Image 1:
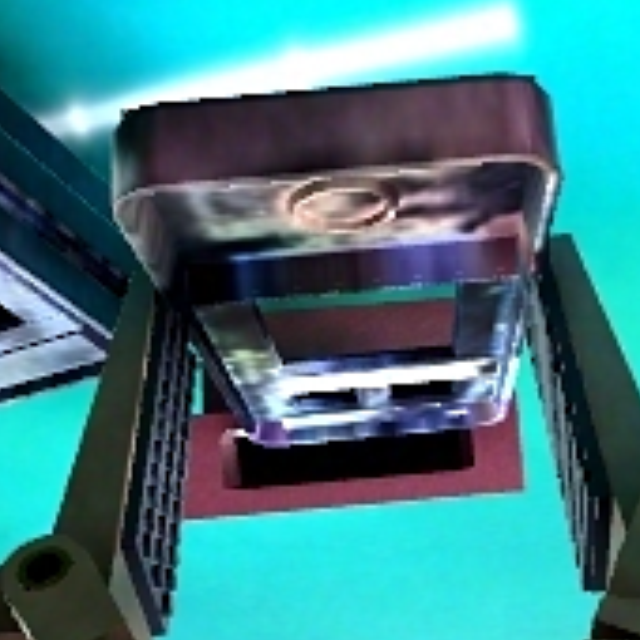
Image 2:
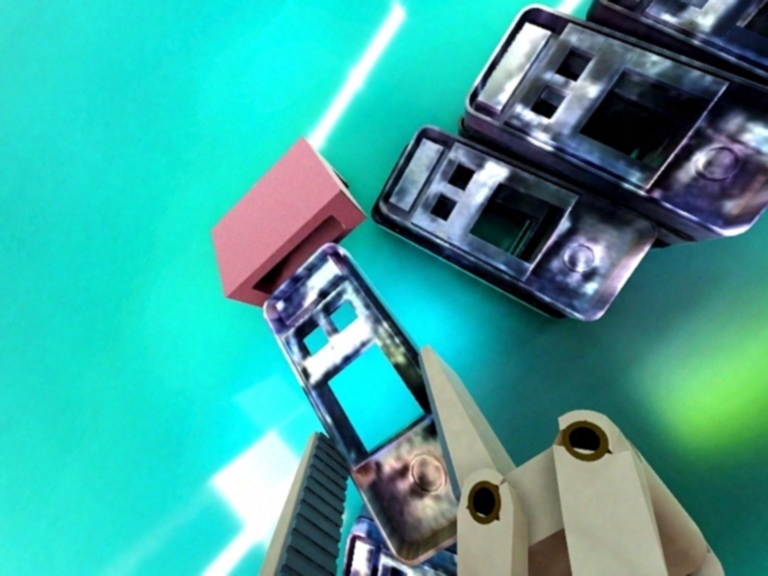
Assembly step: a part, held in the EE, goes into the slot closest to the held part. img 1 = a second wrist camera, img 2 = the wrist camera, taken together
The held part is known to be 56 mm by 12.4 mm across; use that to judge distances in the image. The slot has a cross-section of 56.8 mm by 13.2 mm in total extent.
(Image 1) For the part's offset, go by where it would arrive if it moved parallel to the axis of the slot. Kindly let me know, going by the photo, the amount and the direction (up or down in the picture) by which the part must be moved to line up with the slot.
Down, 9 mm
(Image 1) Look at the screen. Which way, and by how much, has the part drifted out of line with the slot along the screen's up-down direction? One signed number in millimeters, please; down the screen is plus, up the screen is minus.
-9 mm
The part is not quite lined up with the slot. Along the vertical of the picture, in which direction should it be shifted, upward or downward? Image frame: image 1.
Downward
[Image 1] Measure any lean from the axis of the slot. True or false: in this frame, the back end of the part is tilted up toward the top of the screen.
True
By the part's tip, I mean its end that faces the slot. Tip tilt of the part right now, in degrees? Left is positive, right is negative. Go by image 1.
-3°
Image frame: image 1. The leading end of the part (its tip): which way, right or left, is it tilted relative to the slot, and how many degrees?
Right, 3°
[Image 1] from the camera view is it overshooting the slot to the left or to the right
to the right
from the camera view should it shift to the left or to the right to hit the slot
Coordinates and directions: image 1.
to the left
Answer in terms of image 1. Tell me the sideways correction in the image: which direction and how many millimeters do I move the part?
Left, 7 mm
